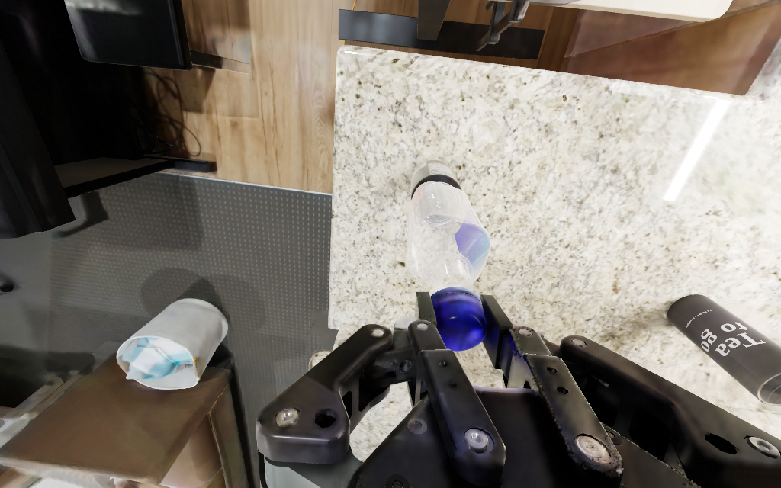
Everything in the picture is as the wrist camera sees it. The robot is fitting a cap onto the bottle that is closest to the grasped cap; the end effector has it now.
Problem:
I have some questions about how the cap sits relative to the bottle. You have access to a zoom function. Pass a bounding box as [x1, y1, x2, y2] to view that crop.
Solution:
[380, 220, 520, 360]
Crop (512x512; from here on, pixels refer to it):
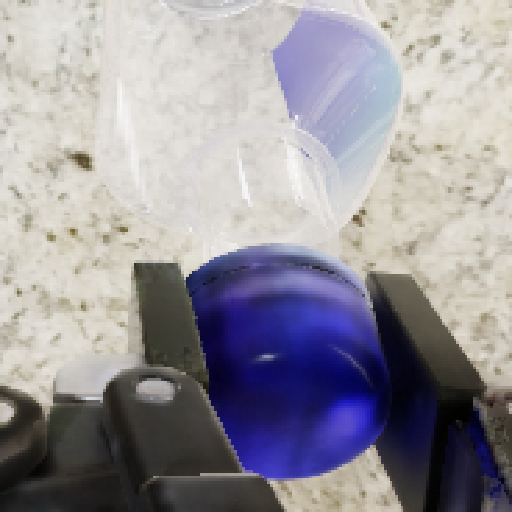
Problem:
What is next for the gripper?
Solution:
Swing the cap's back end 9° closer to the camera, pivoting on its leading end. Shift the cap 2.6 mm right and 12.4 mm farther from the camera. Then push it straight on.
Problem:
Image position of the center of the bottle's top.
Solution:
(271, 252)
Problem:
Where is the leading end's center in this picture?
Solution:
(268, 316)
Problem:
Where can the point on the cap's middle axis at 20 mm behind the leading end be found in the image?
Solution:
(287, 425)
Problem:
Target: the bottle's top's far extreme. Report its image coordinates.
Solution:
(282, 307)
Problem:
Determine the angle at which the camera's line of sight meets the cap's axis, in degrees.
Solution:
47°
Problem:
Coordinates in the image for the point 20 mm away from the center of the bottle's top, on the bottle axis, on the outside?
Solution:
(285, 320)
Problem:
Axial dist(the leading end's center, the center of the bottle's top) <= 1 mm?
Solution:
no
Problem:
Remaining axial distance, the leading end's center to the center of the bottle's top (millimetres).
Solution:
34.1 mm
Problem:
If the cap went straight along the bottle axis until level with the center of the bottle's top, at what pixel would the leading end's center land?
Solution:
(245, 198)
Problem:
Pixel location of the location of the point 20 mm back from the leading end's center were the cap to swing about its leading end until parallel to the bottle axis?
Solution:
(285, 409)
